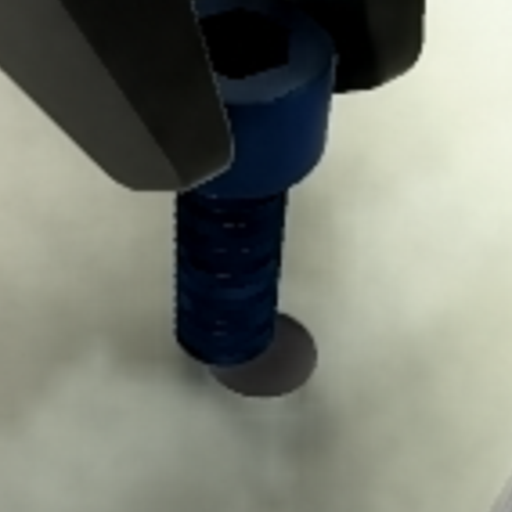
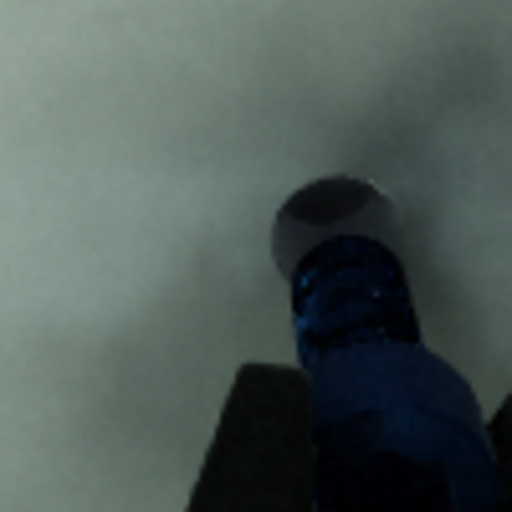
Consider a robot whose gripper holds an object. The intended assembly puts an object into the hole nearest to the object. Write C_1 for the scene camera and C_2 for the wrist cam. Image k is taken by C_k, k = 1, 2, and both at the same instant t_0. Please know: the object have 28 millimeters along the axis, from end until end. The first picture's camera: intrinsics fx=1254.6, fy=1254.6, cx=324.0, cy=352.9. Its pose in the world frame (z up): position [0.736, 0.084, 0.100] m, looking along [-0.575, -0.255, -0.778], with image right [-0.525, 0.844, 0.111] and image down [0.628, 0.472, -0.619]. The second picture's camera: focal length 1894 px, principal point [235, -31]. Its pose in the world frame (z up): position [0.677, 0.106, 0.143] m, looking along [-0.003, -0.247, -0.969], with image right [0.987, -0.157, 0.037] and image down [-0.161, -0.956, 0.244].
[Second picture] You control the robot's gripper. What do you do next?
Shift the object 3.4 mm towards the camera. Then push it straight in.
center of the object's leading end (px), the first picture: [224, 330]
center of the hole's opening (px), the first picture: [260, 351]
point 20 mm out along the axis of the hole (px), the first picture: [281, 170]
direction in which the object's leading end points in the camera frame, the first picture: [-0.09, 0.64, 0.76]
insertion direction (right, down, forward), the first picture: [-0.11, 0.62, 0.78]
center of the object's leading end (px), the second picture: [347, 285]
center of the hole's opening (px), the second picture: [338, 238]
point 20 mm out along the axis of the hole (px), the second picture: [368, 367]
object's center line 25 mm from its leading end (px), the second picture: [385, 475]
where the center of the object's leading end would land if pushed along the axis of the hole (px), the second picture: [347, 283]
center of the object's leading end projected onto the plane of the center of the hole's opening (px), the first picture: [224, 332]
